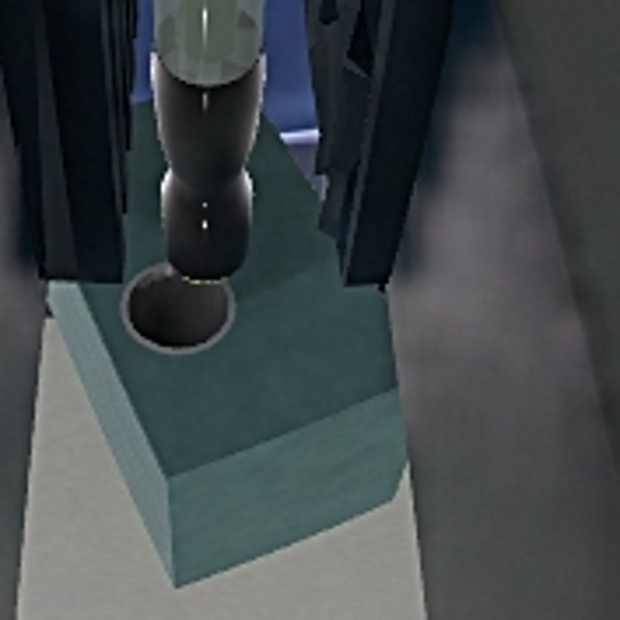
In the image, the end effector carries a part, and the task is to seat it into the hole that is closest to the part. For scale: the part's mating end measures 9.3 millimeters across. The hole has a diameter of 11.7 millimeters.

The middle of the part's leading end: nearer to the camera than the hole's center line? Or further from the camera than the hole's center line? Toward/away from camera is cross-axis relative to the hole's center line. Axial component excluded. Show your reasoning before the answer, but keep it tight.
Leading end at (206, 251), hole at (178, 306)
Gap along the axis ≈ 8.0 mm
Pushed straight in, it lands at (206, 287)
Its miss has a component of 18.2 px further from the camera
Scale that way ≈ 6.97 px/mm
Offset = 18.2 / 6.97 = 2.6 mm
=> Further
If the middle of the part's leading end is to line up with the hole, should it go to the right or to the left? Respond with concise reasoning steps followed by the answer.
Leading end at (206, 251), hole at (178, 306)
Gap along the axis ≈ 8.0 mm
Pushed straight in, it lands at (206, 287)
Its miss has a component of 28.2 px to the right
Scale that way ≈ 8.58 px/mm
Offset = 28.2 / 8.58 = 3.3 mm
=> Left
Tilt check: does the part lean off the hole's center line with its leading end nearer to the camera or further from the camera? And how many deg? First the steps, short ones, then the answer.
Leading end at (206, 251)
30 mm back along its center line: (207, 108)
If it were straight, that would be at (206, 74)
The difference has a component of 32.0 px nearer to the camera
At about 7.8 px/mm, that's 32.0 / 7.8 = 4.1 mm
Its back end leans asin(4.1 / 30) = 8° that way, so its leading end points further from the camera
=> Further, 8°
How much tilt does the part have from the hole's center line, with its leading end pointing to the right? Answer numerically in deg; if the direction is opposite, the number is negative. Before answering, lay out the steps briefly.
Leading end at (206, 251)
30 mm back along its center line: (207, 108)
If it were straight, that would be at (206, 74)
The difference has a component of 0.2 px to the right
At about 10.74 px/mm, that's 0.2 / 10.74 = 0.0 mm
Its back end leans asin(0.0 / 30) = 0° that way
=> 0
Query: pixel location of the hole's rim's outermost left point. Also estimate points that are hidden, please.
(127, 306)
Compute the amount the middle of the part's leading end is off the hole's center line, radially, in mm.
4.2 mm
